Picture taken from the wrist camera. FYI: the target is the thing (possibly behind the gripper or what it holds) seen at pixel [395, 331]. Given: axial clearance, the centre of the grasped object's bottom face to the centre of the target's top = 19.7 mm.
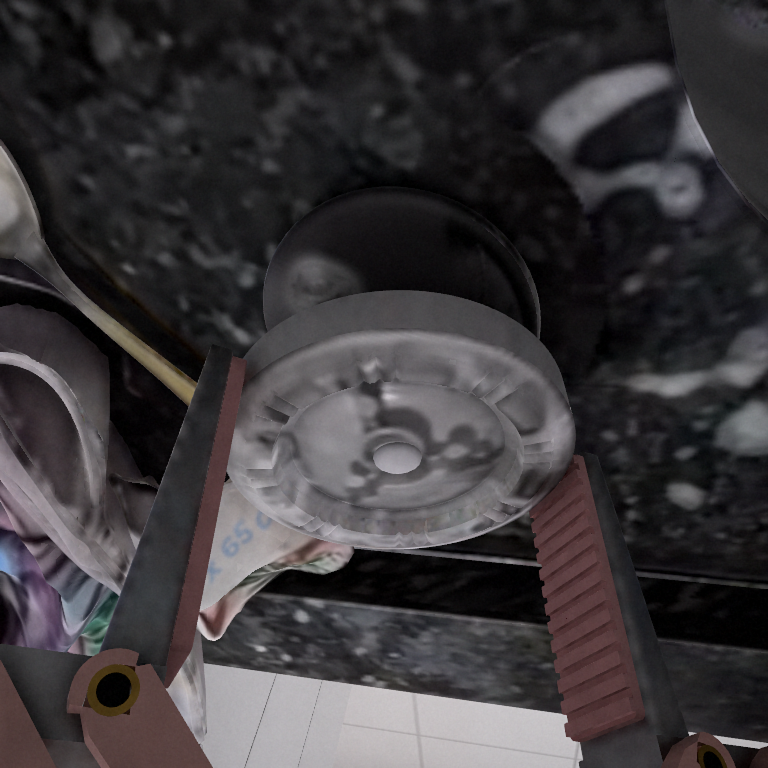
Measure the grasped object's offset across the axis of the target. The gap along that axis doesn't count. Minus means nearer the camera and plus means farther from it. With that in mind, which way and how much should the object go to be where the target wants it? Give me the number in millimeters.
-11 mm

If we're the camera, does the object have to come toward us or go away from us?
toward us

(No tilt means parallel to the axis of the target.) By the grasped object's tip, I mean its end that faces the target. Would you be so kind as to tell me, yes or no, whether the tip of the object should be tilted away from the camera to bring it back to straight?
Yes

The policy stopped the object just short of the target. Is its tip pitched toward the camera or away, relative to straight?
Its tip is pitched toward the camera.

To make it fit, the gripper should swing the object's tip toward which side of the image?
Right

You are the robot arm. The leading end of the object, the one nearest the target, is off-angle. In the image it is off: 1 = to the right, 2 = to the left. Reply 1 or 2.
2

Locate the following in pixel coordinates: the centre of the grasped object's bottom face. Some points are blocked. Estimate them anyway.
[396, 420]

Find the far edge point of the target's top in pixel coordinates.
[366, 430]

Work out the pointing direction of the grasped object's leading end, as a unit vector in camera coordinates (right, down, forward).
[-0.01, -0.72, 0.69]

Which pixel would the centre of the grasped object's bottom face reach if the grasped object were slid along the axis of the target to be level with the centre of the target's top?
[409, 372]

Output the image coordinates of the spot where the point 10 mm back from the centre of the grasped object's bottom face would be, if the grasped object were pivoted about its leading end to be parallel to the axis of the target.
[388, 448]
